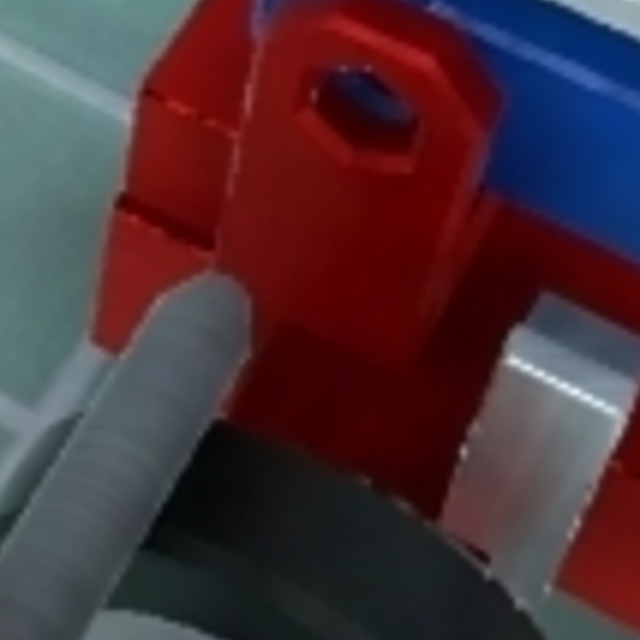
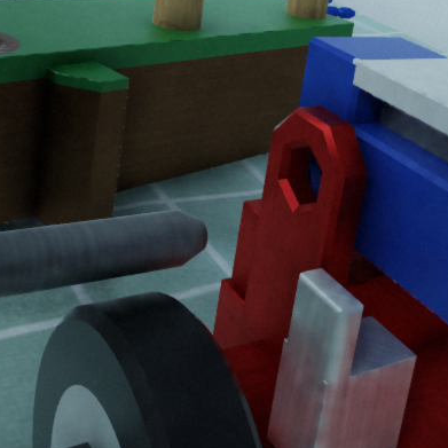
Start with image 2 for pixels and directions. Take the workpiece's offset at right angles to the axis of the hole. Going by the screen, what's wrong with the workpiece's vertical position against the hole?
It's low
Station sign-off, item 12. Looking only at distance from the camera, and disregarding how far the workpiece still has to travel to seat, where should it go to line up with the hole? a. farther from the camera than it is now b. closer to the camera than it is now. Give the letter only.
b
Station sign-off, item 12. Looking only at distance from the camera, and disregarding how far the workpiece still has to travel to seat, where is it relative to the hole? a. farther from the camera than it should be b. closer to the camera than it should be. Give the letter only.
a
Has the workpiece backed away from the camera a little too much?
Yes
